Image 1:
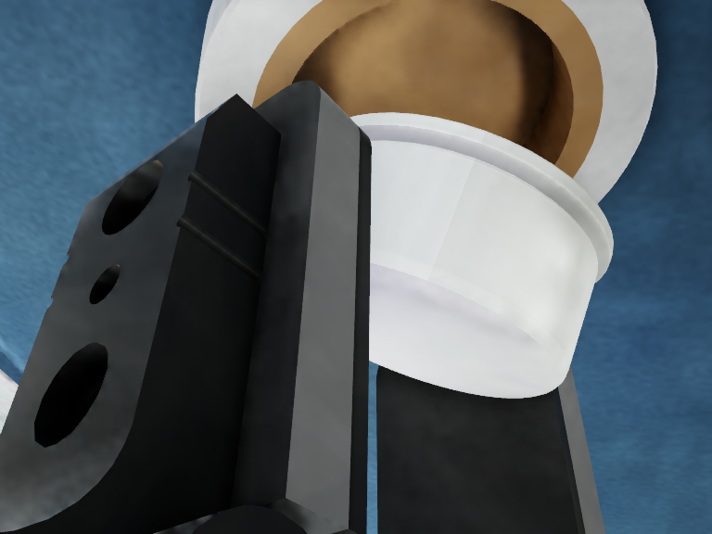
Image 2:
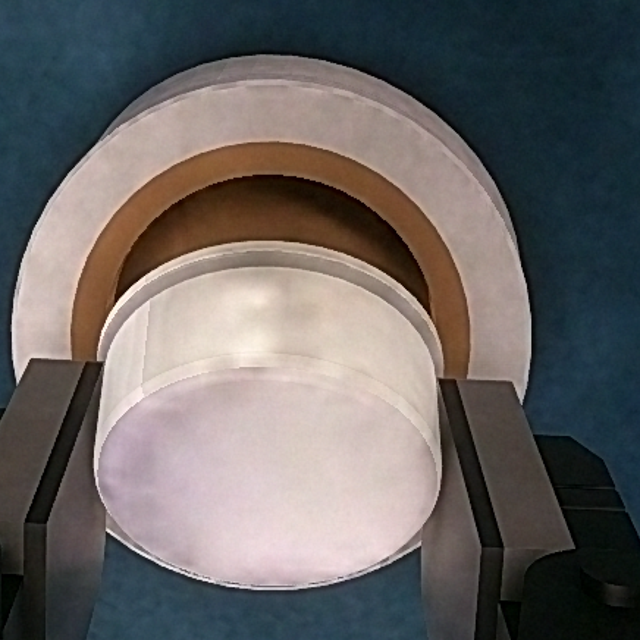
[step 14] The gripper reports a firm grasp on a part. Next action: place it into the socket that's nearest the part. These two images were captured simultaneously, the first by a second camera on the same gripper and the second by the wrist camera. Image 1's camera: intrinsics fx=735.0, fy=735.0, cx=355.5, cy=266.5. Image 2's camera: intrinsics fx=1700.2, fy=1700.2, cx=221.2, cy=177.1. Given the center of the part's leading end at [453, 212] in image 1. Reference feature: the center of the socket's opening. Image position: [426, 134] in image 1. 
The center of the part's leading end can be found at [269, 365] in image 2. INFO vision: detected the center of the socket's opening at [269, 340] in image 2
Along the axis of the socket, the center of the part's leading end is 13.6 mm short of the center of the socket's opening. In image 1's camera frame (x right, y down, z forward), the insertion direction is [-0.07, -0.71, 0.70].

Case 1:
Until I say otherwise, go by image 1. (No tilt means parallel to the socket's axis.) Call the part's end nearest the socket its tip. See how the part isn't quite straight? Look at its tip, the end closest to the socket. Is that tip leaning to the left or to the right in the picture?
Right
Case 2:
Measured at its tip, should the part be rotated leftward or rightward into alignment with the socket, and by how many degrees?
Leftward, 30°
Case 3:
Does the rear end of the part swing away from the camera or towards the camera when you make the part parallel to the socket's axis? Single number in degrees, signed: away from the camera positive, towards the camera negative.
-16
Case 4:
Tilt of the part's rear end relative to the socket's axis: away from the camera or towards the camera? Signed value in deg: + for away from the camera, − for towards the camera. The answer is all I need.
16
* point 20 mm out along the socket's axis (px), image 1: [456, 257]
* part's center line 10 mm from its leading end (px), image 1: [419, 299]
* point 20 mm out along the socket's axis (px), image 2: [264, 388]
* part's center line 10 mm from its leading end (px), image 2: [266, 450]
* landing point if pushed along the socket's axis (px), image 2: [272, 334]
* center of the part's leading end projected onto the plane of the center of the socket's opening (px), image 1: [433, 133]
